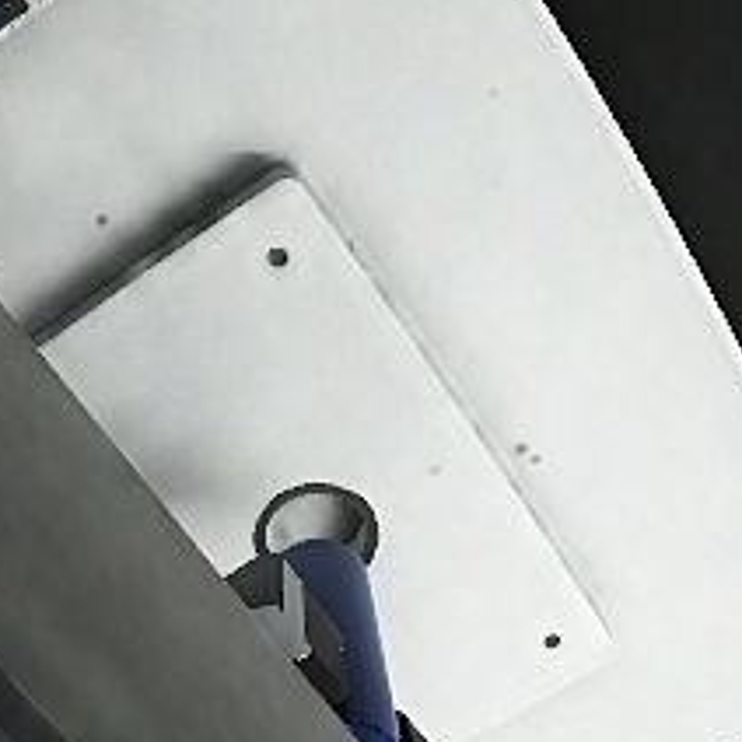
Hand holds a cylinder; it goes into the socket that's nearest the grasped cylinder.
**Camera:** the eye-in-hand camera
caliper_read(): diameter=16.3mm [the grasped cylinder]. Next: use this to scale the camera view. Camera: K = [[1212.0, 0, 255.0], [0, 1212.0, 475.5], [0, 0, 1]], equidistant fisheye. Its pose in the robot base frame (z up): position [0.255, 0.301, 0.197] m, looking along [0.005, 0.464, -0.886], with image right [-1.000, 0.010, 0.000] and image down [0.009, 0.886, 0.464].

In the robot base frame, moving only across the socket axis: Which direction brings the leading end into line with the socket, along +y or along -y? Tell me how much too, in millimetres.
+y, 4.6 mm

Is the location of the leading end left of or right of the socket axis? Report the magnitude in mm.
Left, 0.5 mm

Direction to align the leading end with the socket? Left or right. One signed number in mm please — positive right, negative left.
0.5

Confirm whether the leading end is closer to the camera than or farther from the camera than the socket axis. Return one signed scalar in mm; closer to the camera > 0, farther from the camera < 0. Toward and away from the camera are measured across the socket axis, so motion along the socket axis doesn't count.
4.7

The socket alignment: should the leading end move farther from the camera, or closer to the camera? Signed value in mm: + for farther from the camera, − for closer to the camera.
4.7

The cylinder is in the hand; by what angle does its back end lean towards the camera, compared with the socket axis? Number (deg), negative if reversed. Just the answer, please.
5

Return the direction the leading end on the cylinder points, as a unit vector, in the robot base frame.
[0.01, 0.08, -1.00]

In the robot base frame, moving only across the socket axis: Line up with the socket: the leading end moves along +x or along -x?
-x

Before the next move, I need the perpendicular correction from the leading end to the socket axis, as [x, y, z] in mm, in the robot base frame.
[-0.9, 4.6, 0.0]

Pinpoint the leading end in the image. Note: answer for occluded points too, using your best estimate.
(317, 583)

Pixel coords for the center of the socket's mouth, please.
(316, 537)

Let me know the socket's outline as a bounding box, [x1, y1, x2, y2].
[266, 493, 366, 580]

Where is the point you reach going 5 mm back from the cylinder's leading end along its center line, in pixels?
(319, 598)

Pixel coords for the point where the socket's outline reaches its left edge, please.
(265, 542)

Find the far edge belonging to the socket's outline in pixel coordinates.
(320, 581)

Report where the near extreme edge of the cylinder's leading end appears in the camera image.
(313, 537)

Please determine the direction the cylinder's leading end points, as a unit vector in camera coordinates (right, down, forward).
[-0.01, -0.39, 0.92]

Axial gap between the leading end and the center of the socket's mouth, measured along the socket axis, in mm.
21.9 mm

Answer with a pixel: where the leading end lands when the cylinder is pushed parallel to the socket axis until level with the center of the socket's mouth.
(311, 515)
